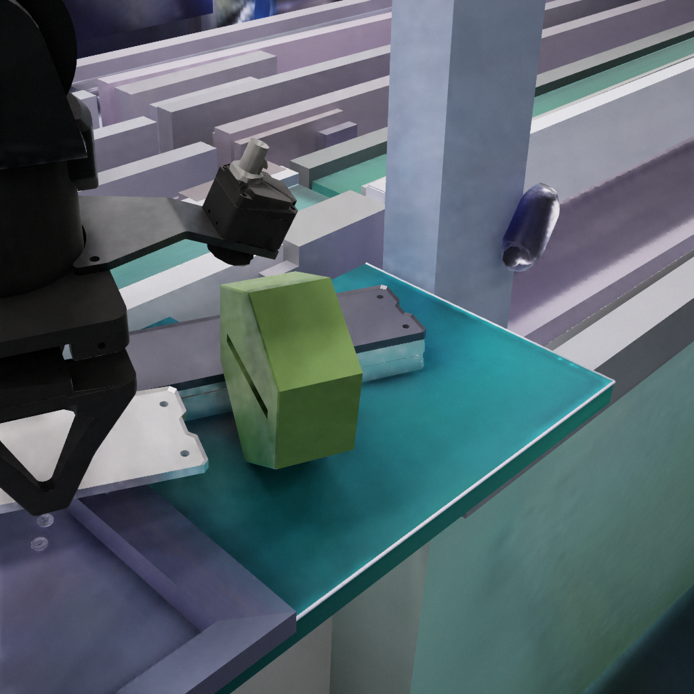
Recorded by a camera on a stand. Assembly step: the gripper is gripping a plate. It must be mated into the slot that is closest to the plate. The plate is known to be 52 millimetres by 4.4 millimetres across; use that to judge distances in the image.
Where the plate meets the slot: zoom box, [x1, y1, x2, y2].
[0, 220, 380, 600]
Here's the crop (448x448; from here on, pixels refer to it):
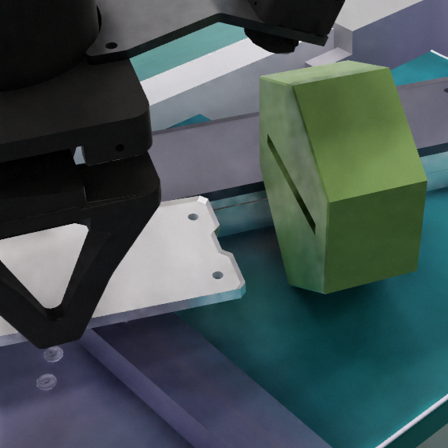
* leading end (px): [226, 243]
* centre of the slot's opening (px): [290, 182]
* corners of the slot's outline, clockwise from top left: [267, 132], [315, 224], [315, 235], [267, 143]
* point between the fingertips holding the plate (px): [44, 285]
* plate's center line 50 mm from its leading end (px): [86, 268]
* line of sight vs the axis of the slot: 75°
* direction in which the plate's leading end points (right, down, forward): [0.90, -0.14, 0.40]
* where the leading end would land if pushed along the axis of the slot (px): [288, 229]
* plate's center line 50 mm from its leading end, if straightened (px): [87, 275]
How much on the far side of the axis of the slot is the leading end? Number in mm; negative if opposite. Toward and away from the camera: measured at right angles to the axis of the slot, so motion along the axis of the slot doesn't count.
17.8
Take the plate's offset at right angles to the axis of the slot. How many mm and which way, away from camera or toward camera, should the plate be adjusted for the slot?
17.8 mm toward the camera.
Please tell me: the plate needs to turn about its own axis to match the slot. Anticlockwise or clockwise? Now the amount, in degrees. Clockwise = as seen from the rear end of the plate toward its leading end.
0°
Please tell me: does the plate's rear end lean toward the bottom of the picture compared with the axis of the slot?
no
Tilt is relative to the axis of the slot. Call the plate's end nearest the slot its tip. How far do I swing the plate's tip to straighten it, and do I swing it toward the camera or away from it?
3°, toward the camera
